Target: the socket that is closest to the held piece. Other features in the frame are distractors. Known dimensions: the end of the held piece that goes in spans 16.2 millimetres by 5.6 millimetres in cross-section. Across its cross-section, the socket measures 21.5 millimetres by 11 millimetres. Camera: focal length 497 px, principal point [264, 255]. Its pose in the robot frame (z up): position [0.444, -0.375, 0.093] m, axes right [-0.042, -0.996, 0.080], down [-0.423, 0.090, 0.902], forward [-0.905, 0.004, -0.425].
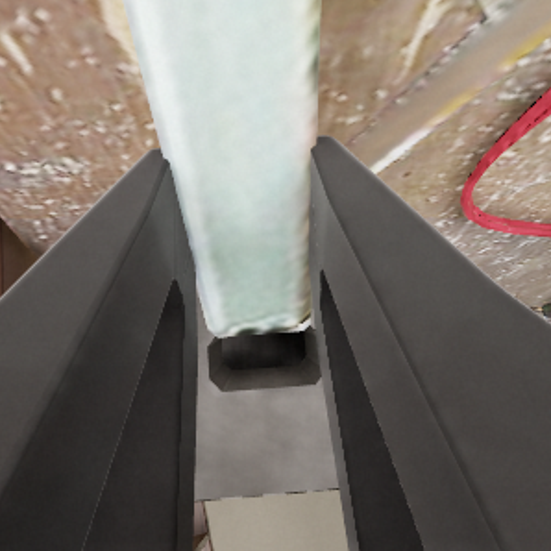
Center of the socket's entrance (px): [266, 358]
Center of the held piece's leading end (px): [259, 319]
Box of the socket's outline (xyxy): [207, 325, 325, 391]
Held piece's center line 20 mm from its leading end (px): [250, 233]
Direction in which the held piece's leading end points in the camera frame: [0.05, 0.65, 0.76]
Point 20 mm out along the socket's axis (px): [268, 370]

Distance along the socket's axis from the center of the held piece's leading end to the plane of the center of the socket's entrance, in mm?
Can't tell exactly when looking along the axis: roughly 6 to 17 mm. A side view would settle it.
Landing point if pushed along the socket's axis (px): [259, 319]
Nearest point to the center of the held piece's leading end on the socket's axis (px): [267, 366]

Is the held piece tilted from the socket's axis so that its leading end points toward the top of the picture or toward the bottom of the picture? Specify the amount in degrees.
34° down

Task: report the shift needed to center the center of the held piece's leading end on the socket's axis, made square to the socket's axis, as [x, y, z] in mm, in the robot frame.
[-2.3, -0.7, 7.0]

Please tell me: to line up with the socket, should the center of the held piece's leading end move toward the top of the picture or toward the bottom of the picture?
Down

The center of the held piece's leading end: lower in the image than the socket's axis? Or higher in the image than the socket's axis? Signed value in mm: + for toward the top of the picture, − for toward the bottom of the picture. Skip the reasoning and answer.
7.3

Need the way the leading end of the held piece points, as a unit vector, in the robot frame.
[-0.96, 0.01, 0.27]

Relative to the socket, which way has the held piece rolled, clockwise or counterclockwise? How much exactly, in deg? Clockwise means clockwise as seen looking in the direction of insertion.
0°

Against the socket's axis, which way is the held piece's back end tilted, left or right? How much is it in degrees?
4° left

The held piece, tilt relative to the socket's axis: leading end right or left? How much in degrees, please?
4° right
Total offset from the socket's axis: 7.4 mm
